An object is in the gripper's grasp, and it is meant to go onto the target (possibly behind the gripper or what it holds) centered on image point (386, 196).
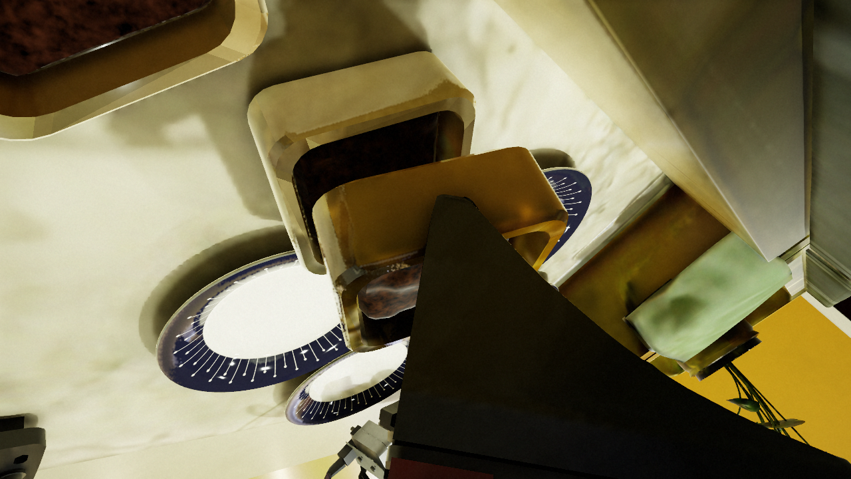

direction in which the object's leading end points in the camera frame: [-0.34, -0.82, 0.46]
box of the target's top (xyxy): [263, 87, 481, 283]
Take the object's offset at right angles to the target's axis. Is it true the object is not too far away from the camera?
No
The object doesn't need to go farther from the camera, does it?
No, it doesn't.
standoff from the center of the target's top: 16 mm
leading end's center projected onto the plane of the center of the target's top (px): (404, 200)
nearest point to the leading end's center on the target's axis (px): (400, 220)
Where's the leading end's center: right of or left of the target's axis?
right
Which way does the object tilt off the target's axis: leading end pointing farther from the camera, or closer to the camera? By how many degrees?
5° closer
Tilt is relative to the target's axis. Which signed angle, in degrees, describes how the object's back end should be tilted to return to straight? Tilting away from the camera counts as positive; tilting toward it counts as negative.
-5°
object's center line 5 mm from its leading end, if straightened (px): (423, 231)
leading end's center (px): (419, 223)
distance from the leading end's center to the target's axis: 12 mm
